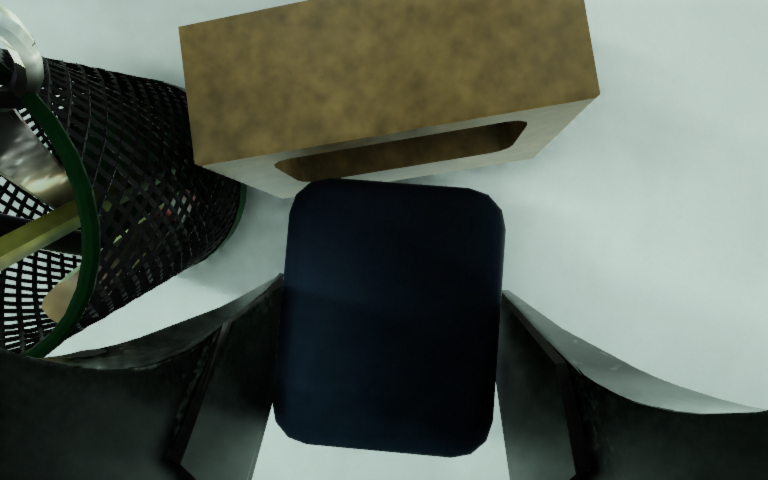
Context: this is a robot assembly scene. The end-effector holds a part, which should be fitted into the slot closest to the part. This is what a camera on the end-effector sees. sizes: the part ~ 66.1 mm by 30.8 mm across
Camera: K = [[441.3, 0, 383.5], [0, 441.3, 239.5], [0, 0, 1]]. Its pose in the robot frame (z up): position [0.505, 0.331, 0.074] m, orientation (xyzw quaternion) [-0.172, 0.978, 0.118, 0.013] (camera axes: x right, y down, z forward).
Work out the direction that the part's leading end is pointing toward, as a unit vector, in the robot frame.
[0.26, -0.93, -0.28]
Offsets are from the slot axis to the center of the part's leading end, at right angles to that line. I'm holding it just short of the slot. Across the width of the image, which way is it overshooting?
To the left.
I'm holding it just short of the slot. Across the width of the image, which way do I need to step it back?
To the right.
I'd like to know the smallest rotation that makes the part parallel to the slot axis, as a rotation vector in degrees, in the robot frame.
[1, -3, 12]
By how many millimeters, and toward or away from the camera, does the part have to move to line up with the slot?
14.8 mm toward the camera.
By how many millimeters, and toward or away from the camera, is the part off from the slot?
14.8 mm away from the camera.
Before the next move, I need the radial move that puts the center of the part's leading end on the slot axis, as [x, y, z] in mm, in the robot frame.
[-0.1, -4.6, 14.2]
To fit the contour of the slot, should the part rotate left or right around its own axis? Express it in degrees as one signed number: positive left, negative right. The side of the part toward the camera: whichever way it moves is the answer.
5
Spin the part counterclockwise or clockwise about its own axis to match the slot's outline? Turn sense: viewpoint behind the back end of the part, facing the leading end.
counterclockwise
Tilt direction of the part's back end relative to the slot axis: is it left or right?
left
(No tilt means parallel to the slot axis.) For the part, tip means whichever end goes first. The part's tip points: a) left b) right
b
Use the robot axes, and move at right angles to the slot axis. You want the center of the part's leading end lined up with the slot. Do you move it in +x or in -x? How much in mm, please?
0.1 mm -x
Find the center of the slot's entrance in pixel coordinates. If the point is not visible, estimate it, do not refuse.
(400, 155)
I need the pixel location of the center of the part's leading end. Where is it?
(399, 187)
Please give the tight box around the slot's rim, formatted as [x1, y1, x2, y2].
[266, 117, 532, 183]
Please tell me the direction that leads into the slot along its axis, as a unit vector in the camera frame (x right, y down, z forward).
[-0.14, -0.99, 0.05]
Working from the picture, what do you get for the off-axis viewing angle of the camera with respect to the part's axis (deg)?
81
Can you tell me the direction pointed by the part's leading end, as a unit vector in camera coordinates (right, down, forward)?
[0.08, -1.00, 0.05]
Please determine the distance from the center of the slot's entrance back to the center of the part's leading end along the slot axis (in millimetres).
6.9
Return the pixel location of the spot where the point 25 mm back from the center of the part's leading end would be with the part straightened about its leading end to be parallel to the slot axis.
(410, 263)
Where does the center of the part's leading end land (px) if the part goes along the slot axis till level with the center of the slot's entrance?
(396, 167)
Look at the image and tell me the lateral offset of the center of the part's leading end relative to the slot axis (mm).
14.9
